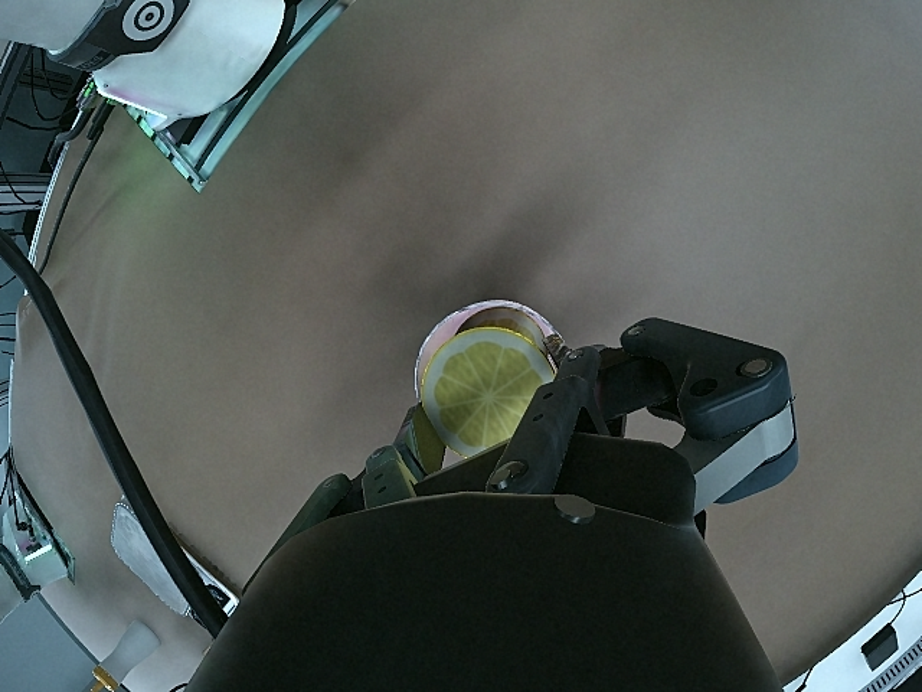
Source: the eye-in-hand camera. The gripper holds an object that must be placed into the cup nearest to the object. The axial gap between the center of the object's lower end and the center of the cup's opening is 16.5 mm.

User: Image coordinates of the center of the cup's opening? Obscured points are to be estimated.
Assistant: [494, 384]

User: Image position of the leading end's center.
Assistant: [489, 395]

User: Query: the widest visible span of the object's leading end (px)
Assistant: 136 px

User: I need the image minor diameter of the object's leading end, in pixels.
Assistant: 132 px

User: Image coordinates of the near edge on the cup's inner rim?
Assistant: [510, 307]

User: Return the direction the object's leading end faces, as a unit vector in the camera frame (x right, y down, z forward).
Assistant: [0.17, -0.09, 0.98]

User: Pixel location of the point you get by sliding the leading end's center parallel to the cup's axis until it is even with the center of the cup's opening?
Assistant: [492, 383]

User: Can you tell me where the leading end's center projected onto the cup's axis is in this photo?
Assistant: [491, 396]

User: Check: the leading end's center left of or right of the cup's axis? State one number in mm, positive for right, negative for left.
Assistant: -0.7

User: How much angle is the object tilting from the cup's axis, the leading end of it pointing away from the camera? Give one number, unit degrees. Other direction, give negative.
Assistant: +7.0

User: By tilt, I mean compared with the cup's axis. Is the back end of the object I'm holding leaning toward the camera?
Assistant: Yes.
